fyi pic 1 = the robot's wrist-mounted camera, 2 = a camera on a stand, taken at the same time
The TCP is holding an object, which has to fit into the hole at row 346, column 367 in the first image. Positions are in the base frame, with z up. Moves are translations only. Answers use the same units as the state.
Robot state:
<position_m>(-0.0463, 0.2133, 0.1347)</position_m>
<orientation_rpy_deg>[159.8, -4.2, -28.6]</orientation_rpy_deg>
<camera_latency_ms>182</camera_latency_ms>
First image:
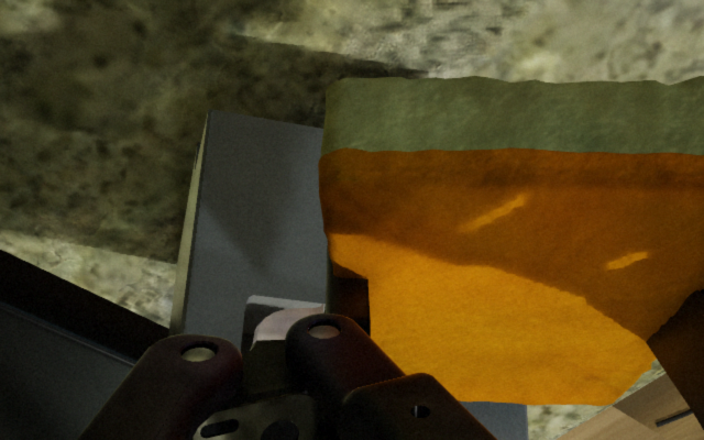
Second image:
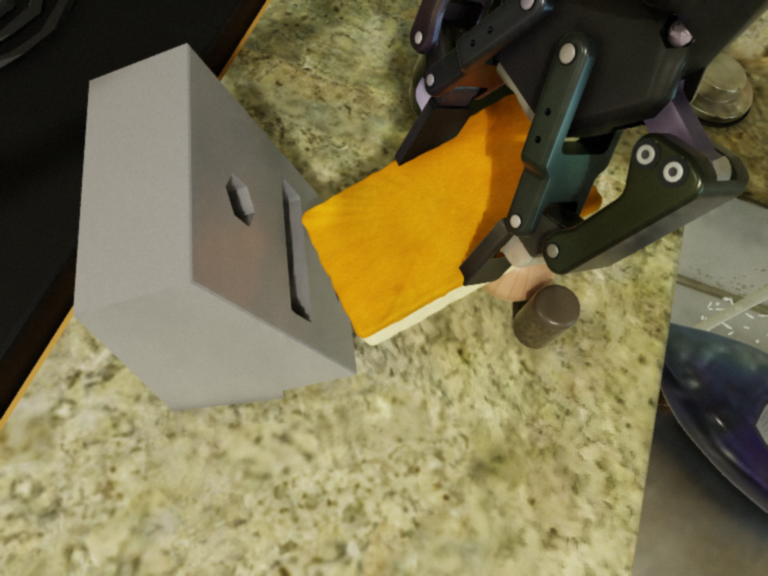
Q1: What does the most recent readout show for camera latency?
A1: 182 ms
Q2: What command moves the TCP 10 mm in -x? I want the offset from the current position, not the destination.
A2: (-0.0100, 0.0000, 0.0000)
